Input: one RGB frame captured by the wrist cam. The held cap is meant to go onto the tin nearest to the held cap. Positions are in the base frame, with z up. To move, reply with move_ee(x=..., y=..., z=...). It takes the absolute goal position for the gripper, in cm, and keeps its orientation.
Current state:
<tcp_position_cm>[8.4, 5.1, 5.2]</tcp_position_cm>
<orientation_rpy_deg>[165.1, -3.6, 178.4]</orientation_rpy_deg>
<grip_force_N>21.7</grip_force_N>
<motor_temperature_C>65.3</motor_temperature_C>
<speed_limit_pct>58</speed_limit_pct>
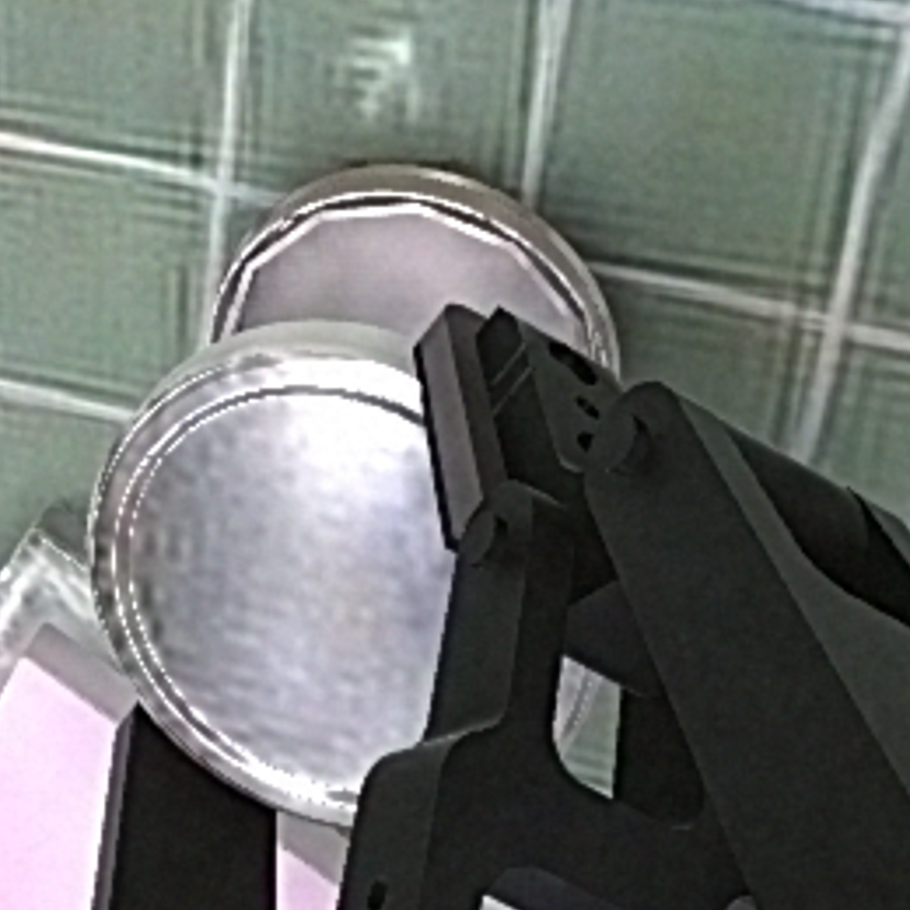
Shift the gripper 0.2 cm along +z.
move_ee(x=8.4, y=5.1, z=5.4)
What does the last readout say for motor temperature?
65.3 C
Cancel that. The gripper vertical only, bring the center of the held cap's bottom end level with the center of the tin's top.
move_ee(x=8.4, y=5.1, z=1.3)
